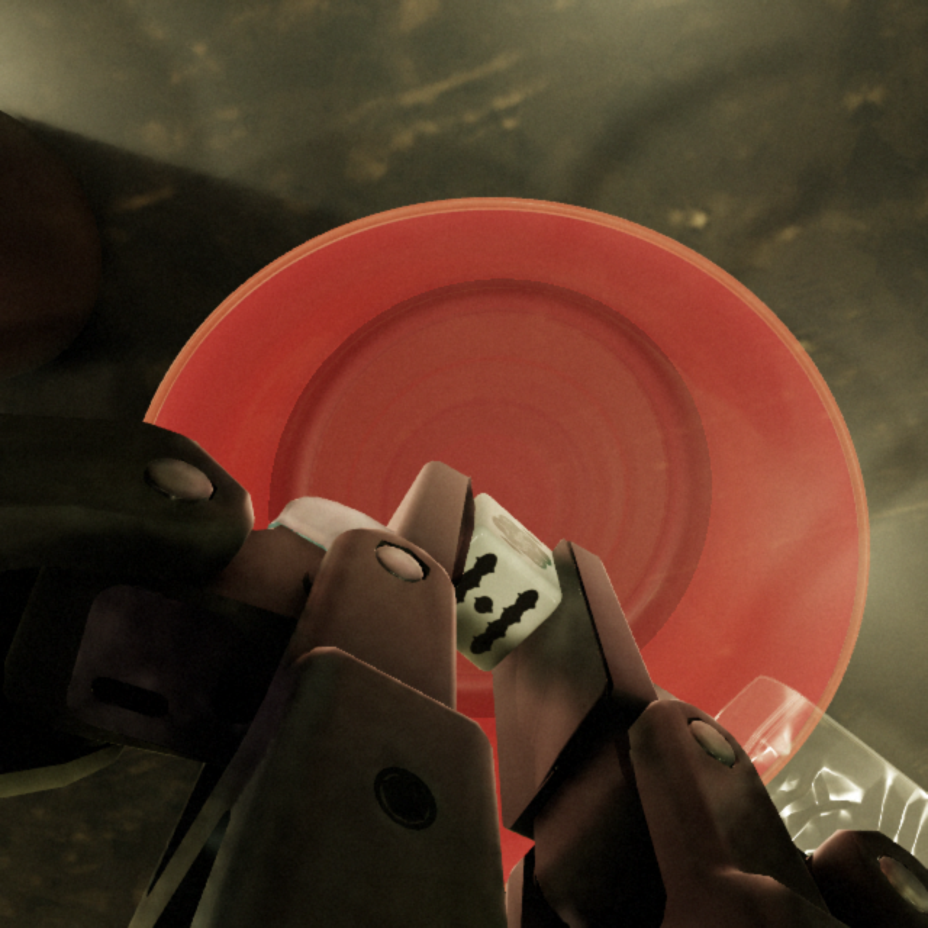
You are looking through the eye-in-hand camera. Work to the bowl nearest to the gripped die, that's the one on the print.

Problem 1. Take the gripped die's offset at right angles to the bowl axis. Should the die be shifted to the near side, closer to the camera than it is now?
No

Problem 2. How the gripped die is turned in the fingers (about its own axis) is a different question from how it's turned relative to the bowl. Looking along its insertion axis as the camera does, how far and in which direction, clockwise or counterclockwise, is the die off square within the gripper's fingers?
It's 10.6° clockwise off square in the fingers.

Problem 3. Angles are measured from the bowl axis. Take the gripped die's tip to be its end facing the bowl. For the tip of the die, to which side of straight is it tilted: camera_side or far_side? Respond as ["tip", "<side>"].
["tip", "camera_side"]

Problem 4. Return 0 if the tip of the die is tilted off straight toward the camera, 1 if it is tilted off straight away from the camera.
0

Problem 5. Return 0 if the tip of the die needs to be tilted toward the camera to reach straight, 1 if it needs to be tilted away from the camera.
1
